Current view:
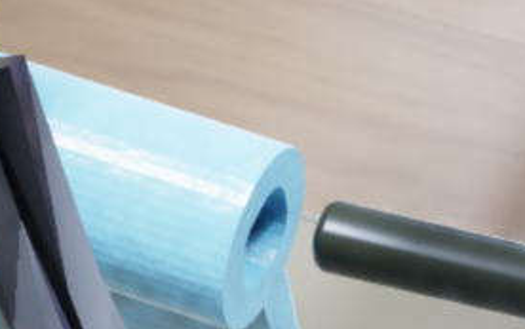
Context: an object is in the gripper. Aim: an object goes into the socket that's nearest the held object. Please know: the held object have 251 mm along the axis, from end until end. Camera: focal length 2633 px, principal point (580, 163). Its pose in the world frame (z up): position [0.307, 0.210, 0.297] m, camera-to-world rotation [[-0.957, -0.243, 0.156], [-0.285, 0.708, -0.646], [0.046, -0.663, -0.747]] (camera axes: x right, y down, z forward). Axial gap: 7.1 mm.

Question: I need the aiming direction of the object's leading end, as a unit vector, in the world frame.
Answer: [1.00, 0.03, -0.01]
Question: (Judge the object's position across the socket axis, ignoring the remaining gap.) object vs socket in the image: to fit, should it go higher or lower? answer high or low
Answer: low
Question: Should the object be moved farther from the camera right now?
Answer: Yes
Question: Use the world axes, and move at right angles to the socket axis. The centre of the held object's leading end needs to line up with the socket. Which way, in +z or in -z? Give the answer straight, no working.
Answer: -z
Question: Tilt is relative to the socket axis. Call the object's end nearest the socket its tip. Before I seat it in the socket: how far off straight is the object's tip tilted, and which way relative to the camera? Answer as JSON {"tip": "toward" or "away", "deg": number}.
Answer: {"tip": "toward", "deg": 3}
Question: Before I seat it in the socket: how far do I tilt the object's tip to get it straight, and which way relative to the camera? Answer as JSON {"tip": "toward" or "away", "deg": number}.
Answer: {"tip": "away", "deg": 3}
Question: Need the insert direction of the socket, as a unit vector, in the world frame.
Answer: [1.00, -0.07, 0.00]
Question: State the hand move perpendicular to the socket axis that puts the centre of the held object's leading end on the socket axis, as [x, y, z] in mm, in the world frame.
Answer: [0.0, -0.1, -4.5]
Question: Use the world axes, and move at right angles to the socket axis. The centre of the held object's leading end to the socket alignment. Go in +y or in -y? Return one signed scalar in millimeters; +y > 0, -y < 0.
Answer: -0.1
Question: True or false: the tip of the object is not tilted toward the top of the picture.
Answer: True
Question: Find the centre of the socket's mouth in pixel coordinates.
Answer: (264, 239)
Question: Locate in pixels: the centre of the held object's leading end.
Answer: (318, 233)
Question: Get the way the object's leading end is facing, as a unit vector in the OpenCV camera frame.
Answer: [-0.97, -0.22, 0.14]
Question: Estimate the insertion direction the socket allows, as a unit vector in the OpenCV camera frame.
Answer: [-0.93, -0.29, 0.20]
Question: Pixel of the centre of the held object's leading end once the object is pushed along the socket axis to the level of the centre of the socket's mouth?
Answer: (262, 215)
